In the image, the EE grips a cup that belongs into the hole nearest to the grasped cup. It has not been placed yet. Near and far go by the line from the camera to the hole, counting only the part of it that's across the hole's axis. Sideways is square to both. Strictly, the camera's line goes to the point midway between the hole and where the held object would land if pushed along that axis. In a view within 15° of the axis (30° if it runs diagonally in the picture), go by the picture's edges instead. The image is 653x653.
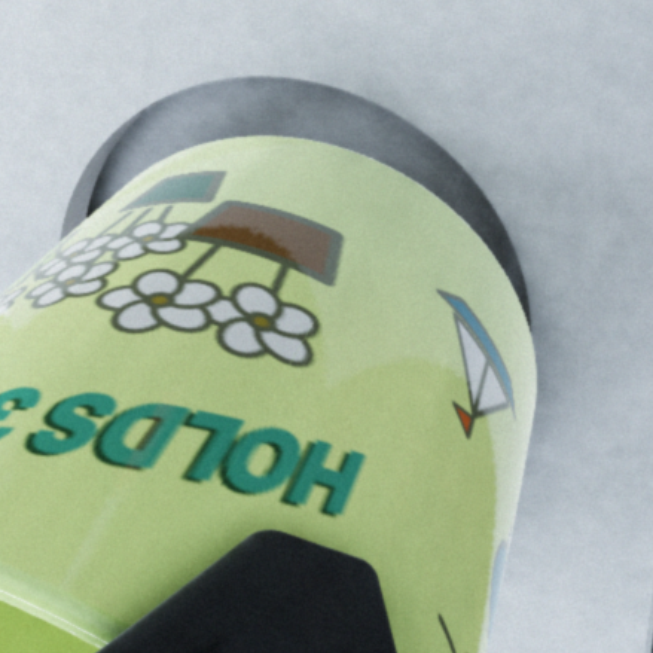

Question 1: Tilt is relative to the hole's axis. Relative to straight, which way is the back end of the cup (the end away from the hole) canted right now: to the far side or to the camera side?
Far side

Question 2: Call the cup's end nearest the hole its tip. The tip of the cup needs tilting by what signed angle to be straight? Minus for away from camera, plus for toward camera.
-3°

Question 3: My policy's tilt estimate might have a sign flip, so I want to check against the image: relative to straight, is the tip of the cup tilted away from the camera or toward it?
The tip is tilted toward the camera.

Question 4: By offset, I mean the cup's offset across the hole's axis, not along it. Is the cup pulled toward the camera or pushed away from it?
pushed

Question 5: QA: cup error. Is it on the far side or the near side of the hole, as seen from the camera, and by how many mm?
Far side, 0.8 mm

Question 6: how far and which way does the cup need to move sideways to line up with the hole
6.2 mm left

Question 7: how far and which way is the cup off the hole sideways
6.2 mm right

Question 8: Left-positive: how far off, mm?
-6.2 mm
